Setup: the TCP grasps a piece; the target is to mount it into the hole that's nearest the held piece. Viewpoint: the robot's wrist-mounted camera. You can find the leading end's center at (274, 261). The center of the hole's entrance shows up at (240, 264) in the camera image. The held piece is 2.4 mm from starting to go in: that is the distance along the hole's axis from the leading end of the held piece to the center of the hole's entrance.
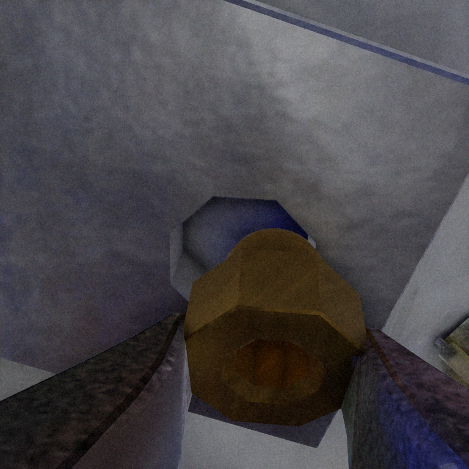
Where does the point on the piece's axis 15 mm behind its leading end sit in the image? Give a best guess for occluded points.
(272, 332)
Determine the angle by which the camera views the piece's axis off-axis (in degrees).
40
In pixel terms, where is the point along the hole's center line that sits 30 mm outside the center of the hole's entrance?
(225, 392)
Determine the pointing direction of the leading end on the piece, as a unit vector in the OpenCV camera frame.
[0.08, -0.60, 0.79]
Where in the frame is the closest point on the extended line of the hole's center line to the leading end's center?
(239, 271)
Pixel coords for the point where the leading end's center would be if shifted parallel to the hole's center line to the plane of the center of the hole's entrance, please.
(274, 254)
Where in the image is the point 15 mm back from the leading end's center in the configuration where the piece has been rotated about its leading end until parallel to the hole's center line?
(274, 315)
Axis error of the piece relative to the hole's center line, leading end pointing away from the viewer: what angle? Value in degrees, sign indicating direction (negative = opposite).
-11
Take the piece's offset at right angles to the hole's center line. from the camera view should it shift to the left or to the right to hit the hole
to the left
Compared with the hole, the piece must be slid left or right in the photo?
Left
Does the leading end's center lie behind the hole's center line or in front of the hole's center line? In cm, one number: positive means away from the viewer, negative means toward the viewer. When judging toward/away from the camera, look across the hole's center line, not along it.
-0.23
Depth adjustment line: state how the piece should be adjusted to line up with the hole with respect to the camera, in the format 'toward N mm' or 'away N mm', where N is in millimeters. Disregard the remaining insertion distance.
away 2.3 mm
